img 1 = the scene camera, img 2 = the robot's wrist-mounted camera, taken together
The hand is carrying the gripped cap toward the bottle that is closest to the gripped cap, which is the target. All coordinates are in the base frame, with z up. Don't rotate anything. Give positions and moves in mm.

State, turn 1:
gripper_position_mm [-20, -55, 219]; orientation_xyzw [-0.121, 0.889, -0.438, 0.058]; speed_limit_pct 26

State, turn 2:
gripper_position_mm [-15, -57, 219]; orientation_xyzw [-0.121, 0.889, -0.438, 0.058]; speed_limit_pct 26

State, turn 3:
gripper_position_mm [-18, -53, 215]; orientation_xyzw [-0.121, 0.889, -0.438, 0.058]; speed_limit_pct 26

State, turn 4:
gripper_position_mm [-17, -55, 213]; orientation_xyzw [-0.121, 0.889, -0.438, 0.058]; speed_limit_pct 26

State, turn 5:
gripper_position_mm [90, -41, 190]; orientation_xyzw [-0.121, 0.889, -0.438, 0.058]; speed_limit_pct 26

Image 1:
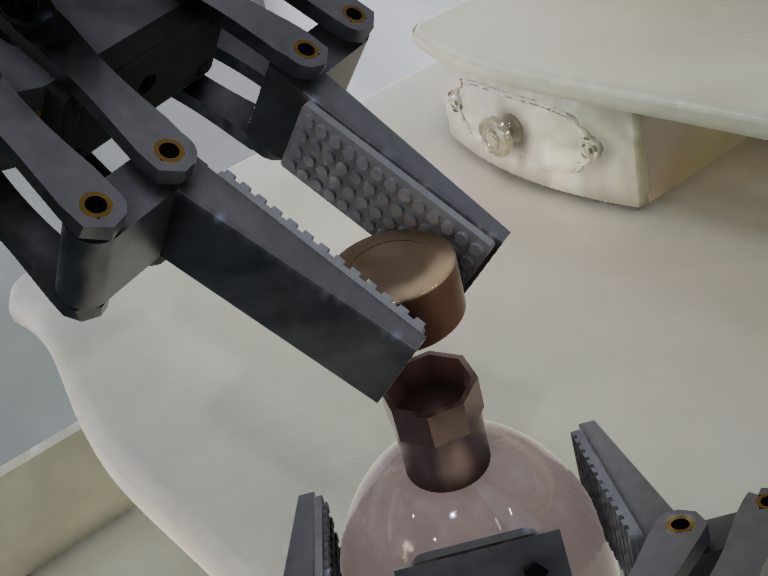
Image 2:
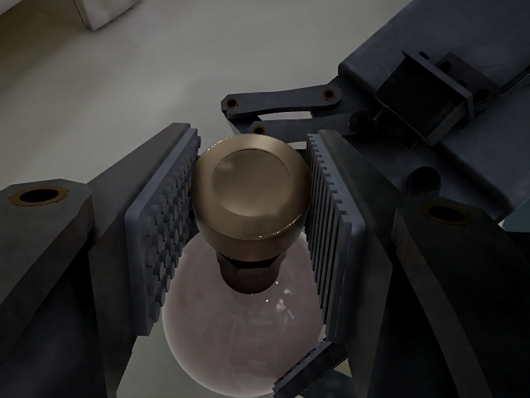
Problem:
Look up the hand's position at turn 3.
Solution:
[-18, -53, 215]
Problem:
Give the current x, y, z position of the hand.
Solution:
[90, -41, 190]
